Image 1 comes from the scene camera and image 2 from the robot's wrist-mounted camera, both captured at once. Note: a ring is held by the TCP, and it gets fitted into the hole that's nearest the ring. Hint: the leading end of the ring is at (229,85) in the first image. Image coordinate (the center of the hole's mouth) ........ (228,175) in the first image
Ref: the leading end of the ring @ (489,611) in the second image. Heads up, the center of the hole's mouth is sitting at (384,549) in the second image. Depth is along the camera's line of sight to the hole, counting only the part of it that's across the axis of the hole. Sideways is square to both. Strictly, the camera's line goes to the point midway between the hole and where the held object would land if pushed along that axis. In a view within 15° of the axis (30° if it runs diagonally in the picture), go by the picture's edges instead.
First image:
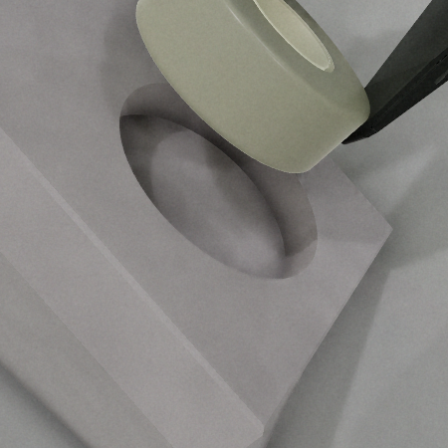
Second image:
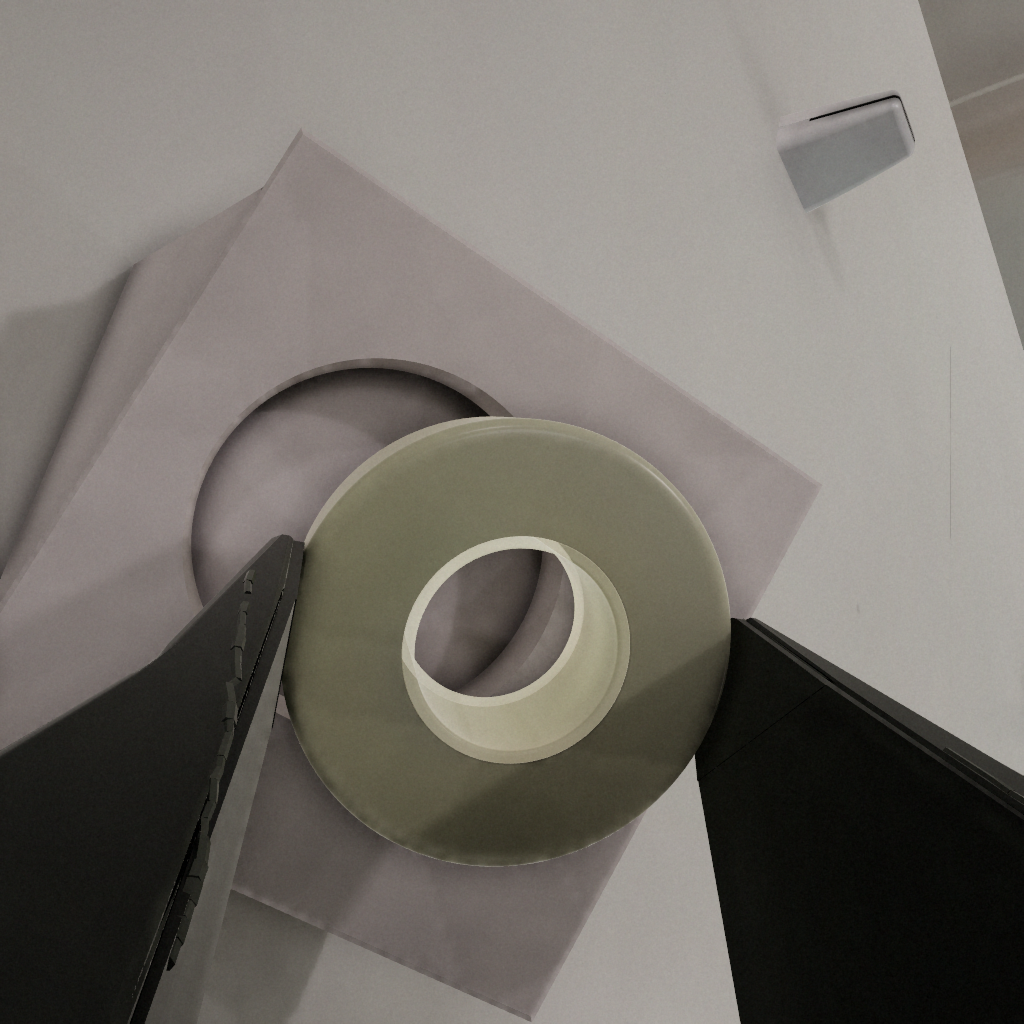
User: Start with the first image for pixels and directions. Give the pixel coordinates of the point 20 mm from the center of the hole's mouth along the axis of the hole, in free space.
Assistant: (292,114)
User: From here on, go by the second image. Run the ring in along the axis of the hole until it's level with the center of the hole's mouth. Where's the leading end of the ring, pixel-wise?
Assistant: (466,596)
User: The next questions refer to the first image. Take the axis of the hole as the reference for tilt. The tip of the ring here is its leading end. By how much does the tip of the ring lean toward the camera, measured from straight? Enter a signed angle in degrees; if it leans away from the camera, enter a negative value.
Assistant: 5°
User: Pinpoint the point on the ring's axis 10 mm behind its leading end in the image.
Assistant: (264,52)
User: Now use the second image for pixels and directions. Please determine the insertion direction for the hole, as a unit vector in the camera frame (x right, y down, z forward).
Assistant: [-0.25, -0.04, 0.97]
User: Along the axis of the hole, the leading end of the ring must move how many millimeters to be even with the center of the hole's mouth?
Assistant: 14.0 mm
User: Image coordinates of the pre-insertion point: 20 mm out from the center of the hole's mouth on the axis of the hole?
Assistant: (403,564)
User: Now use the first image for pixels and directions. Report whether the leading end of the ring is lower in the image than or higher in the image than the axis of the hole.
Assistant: higher
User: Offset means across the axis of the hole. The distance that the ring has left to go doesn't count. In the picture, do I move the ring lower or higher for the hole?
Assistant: Move it lower in the picture.
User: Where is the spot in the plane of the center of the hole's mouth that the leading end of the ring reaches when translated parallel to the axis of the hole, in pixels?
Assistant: (186,128)
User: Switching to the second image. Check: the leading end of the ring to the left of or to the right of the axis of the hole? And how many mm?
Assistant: 11.2 mm right
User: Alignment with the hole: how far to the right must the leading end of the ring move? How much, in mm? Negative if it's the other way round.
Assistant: -11.2
